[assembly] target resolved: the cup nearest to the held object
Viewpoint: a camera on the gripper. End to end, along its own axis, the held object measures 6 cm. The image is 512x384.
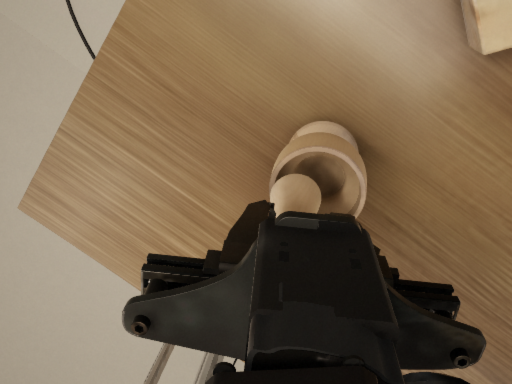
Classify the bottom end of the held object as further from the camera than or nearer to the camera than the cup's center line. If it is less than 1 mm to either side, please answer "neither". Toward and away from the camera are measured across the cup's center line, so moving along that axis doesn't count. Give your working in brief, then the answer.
Leading end at (295, 197), cup at (316, 192)
Gap along the axis ≈ 3.6 mm
Pushed straight in, it lands at (296, 194)
Its miss has a component of 5.7 px further from the camera
Scale that way ≈ 1.86 px/mm
Offset = 5.7 / 1.86 = 3.1 mm
So: further
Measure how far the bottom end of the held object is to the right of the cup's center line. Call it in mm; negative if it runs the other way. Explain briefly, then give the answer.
Leading end at (295, 197), cup at (316, 192)
Gap along the axis ≈ 3.6 mm
Pushed straight in, it lands at (296, 194)
Its miss has a component of 19.9 px to the left
Scale that way ≈ 2.04 px/mm
Offset = 19.9 / 2.04 = 9.8 mm
So: -9.8
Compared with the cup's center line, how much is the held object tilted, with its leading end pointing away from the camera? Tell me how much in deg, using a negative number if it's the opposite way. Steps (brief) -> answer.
If it were straight, the held object would be seen about 25° from end-on
It's seen about 21° from end-on
Its tail end leans 25 - 21 = 4° nearer to the camera, so its leading end points further from the camera
So: 4
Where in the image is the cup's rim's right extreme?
(360, 200)
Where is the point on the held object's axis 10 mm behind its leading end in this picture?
(295, 205)
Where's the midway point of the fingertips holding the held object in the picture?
(295, 230)
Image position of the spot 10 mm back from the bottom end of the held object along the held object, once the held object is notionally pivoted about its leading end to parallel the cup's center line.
(293, 206)
